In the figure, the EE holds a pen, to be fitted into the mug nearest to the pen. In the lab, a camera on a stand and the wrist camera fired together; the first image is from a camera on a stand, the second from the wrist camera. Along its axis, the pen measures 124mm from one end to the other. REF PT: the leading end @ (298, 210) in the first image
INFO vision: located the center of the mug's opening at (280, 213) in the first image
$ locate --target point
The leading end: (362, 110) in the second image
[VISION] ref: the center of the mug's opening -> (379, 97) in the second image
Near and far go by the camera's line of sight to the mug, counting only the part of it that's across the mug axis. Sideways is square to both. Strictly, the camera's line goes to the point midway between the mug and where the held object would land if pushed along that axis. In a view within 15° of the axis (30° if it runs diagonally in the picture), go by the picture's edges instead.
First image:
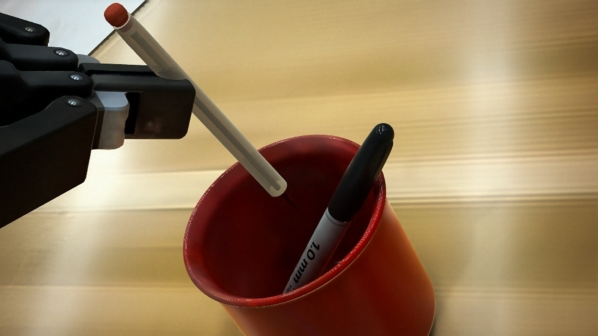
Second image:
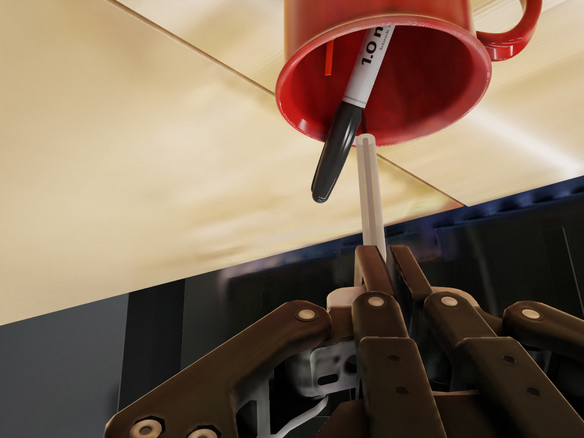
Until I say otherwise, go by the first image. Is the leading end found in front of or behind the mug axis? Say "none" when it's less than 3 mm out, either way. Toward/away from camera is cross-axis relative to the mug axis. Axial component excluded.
In front

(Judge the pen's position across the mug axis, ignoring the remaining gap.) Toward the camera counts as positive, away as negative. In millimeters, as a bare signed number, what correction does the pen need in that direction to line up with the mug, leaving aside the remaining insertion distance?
-6

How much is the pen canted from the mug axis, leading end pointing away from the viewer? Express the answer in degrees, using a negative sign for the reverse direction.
1

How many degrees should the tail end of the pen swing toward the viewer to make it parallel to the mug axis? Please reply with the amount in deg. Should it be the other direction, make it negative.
-1

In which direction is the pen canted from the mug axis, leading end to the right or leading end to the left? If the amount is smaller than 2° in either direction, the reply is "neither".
Right

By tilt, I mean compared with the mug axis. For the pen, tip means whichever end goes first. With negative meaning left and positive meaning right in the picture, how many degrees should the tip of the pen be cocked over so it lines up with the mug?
-8°

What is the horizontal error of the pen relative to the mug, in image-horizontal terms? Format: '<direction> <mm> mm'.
right 7 mm

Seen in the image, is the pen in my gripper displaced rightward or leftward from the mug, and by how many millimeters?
Rightward, 7 mm
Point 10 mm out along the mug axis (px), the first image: (270, 198)
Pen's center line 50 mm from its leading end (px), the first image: (231, 138)
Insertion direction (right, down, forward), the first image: [0.39, 0.65, 0.65]
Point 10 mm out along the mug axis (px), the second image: (381, 118)
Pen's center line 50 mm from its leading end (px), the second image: (371, 210)
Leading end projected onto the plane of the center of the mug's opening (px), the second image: (362, 106)
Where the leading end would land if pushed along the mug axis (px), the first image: (300, 212)

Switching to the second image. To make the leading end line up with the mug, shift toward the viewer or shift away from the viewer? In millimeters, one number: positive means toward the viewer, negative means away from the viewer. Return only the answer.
5

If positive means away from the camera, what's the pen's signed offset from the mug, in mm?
+5 mm
